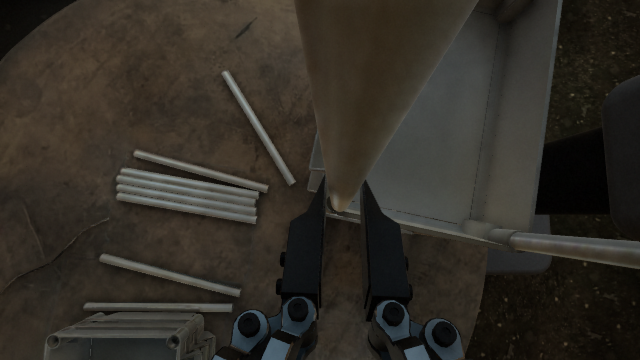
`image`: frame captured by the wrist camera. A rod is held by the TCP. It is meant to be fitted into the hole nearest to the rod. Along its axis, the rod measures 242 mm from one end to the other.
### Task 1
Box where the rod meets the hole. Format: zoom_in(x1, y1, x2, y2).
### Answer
zoom_in(280, 170, 380, 270)
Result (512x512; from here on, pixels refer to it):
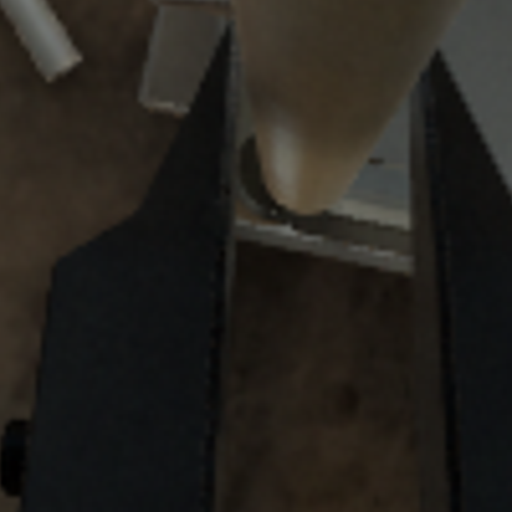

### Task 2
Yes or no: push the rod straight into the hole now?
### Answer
No. Tilt the rod's back end 5° to the right, pivoting on its leading end. Shift the rod 3.3 mm to the left. Then guide it straight in.
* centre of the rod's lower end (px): (307, 167)
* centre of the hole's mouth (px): (285, 165)
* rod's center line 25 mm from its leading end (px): (310, 154)
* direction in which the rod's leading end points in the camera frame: [0.05, 0.14, 0.99]
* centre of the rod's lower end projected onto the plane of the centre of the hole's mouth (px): (306, 168)
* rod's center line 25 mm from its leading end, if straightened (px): (327, 160)
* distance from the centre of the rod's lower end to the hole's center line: 3.3 mm
